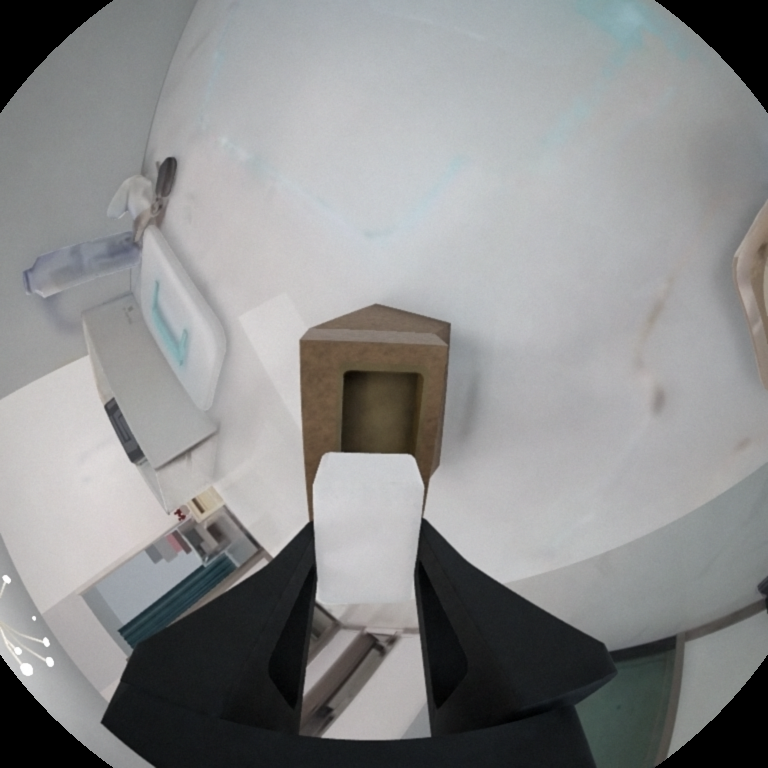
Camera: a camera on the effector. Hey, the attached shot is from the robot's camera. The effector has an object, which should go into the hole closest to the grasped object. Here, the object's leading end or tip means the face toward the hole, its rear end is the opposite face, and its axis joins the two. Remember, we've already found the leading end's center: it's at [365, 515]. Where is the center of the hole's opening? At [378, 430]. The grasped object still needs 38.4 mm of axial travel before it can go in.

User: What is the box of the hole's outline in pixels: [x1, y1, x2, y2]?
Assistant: [339, 369, 424, 479]
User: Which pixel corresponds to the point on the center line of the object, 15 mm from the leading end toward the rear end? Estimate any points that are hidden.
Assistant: [365, 539]
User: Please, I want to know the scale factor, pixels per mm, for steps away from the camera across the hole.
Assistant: 1.9
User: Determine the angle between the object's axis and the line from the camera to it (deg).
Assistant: 34
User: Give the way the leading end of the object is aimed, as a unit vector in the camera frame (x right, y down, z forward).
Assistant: [-0.05, -0.18, 0.98]
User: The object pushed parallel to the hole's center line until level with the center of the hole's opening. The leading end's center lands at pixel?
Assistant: [363, 461]
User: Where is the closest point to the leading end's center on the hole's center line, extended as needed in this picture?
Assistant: [385, 480]
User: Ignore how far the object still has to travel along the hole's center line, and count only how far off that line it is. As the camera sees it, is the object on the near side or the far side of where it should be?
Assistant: the far side
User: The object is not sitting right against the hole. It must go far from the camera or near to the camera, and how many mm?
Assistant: Near to the camera, by 16.4 mm.
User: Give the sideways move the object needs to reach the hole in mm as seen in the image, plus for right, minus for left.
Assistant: +8.2 mm
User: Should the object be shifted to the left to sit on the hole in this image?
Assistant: No
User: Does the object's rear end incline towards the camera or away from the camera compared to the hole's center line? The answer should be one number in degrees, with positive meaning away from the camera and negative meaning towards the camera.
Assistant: -9
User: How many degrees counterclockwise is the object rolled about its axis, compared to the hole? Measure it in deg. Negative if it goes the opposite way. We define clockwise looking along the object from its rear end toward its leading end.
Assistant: +1
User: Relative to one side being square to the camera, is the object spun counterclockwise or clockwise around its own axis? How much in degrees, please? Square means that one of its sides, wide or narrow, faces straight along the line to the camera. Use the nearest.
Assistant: 1° clockwise
